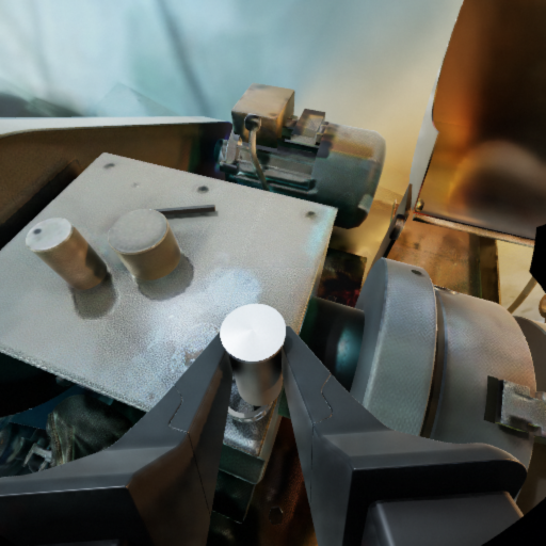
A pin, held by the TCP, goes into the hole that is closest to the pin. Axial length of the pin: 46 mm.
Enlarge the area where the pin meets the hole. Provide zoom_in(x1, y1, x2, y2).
zoom_in(200, 300, 330, 430)
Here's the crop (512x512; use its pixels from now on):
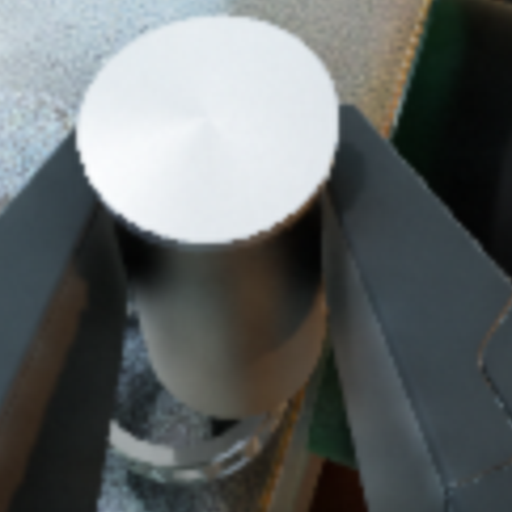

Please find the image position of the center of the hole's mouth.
(179, 349)

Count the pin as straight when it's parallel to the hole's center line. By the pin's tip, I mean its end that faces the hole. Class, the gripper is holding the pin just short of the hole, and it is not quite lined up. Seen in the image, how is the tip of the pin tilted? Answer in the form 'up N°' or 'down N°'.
down 8°

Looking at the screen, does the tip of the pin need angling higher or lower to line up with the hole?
Higher

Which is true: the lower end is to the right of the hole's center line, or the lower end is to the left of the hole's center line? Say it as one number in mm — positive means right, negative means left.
6

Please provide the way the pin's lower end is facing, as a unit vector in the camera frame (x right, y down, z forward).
[0.02, 0.66, 0.75]

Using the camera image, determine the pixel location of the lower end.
(235, 329)

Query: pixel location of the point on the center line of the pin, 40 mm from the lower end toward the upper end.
(212, 152)

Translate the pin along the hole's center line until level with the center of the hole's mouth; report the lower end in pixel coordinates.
(236, 333)

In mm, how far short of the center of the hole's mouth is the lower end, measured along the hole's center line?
Can't tell exactly when looking along the axis: about 0 to 4 mm. A look from the side would help.
